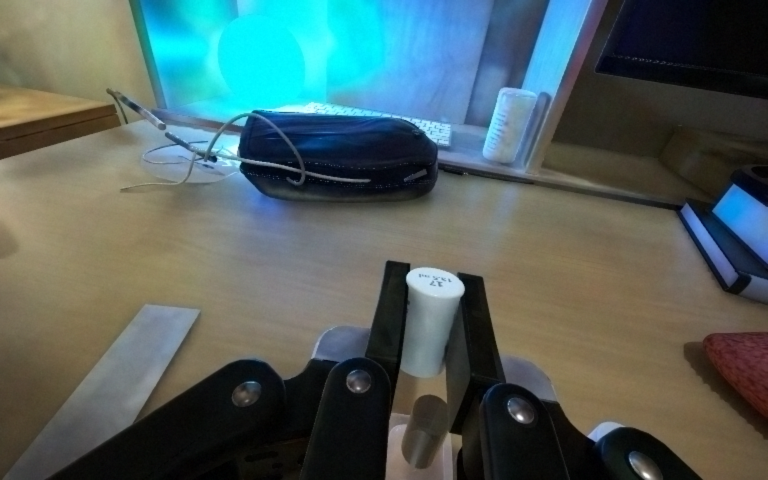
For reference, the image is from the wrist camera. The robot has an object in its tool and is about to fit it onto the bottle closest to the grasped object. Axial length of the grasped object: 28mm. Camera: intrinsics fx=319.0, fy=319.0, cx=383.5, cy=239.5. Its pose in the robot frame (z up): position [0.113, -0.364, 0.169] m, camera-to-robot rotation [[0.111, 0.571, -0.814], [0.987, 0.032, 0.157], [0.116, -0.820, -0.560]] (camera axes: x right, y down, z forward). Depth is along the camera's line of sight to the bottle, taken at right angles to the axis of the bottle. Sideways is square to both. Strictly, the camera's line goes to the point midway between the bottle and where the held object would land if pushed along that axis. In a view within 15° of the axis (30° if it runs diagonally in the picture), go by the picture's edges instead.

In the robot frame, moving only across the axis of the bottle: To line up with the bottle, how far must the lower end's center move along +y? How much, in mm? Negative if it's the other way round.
+6.2

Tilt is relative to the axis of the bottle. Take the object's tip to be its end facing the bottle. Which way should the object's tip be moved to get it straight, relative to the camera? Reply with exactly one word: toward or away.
away

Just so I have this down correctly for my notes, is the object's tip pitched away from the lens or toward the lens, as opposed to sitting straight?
Toward

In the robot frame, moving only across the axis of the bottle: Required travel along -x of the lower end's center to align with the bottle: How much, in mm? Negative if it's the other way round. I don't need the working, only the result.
-8.6

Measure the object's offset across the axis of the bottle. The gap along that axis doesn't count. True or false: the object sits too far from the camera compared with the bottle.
True

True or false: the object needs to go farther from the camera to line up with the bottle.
False

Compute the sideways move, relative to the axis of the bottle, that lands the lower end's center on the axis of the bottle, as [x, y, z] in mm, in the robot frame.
[8.6, 6.2, 0.0]

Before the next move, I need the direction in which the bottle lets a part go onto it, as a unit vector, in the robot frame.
[0.00, 0.00, -1.00]

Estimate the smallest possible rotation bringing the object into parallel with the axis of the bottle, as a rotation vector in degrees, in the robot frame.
[3, 12, 0]

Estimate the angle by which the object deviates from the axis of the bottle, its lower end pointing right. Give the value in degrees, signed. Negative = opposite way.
+4

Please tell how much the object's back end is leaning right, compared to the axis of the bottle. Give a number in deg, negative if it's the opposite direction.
-4

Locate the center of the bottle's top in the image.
(432, 413)

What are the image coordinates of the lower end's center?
(418, 357)

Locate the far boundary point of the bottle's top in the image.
(437, 396)

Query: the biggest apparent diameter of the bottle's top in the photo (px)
44

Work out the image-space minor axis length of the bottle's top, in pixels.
37

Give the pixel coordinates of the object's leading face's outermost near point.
(410, 375)

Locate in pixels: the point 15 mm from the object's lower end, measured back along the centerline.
(427, 317)

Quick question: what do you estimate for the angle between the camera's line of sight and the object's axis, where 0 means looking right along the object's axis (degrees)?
50

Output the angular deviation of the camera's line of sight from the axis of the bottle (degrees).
31

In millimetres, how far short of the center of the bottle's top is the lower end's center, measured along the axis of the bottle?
18.0 mm

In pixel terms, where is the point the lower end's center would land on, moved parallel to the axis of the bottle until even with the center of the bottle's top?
(409, 389)
